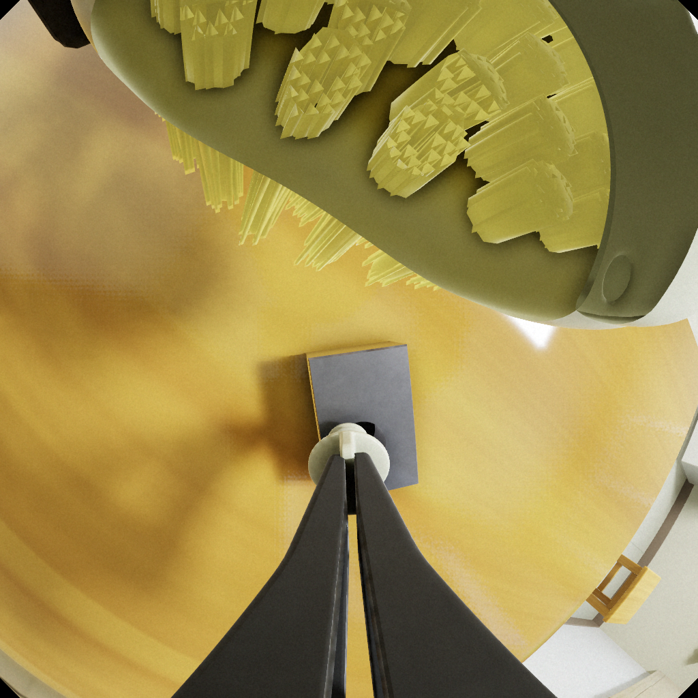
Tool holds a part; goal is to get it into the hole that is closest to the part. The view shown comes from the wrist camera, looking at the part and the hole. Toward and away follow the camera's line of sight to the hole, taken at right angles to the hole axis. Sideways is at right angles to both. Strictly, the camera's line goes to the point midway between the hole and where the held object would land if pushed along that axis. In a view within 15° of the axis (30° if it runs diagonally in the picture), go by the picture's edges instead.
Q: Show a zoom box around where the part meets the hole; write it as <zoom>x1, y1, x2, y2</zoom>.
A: <zoom>260, 370, 390, 500</zoom>
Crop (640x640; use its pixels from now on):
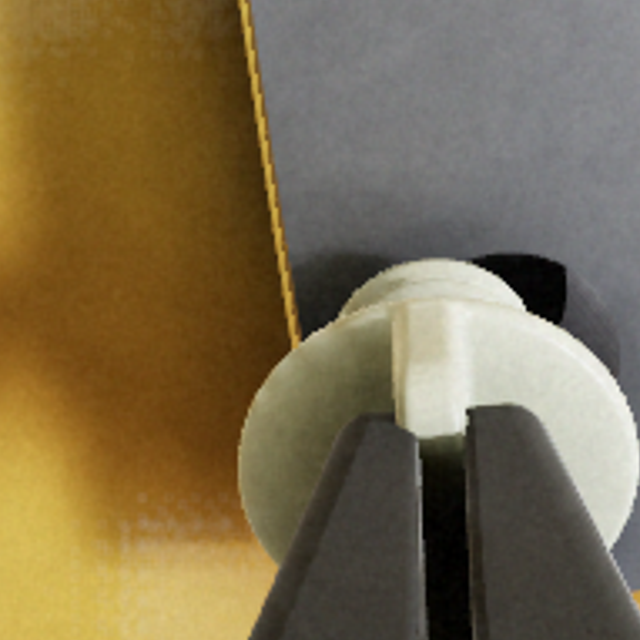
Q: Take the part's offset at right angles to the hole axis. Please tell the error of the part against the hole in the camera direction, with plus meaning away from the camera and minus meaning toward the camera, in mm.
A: -5 mm
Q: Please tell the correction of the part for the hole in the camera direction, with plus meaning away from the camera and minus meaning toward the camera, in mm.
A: +5 mm
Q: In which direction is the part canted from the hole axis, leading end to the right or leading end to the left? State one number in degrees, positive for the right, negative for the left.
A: 10
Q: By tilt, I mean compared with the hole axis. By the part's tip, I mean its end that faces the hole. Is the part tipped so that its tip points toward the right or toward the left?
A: Its tip points toward the right.
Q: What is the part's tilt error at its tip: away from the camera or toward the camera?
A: The tip is off by 5° toward the camera.
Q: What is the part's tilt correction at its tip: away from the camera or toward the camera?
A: The tip needs 5° away from the camera.
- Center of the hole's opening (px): (503, 367)
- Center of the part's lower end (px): (434, 336)
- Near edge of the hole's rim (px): (451, 267)
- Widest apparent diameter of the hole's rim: 241 px
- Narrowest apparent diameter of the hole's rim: 217 px
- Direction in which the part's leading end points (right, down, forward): [-0.03, -0.22, 0.97]
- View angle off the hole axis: 24 deg
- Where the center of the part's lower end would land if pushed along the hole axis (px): (427, 321)
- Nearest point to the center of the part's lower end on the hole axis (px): (512, 383)
